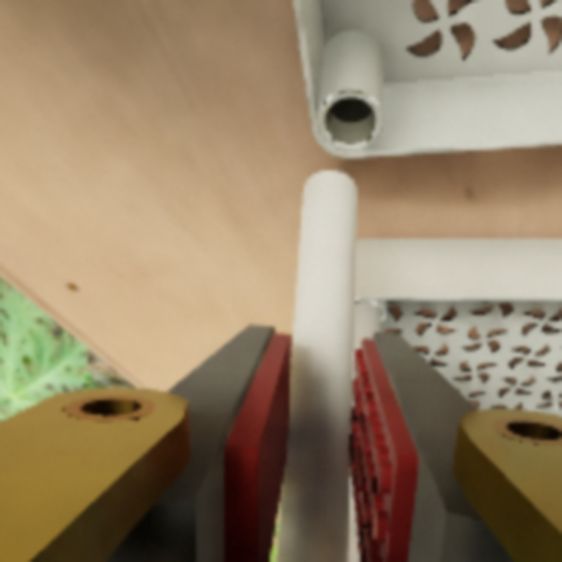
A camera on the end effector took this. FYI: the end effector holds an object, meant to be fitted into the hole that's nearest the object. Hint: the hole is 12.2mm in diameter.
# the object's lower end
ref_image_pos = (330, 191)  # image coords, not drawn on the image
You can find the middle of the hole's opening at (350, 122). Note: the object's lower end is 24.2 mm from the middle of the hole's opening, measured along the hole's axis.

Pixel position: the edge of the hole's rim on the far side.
(349, 145)
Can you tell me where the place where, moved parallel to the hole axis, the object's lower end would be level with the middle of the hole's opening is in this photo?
(333, 122)
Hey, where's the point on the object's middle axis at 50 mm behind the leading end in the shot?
(321, 385)
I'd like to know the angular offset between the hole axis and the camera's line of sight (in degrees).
34.8°
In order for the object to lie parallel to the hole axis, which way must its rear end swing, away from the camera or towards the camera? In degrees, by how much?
towards, 3.4°
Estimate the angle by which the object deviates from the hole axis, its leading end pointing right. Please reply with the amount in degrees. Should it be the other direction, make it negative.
0.4
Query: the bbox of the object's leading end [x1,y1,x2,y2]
[303, 169, 357, 211]
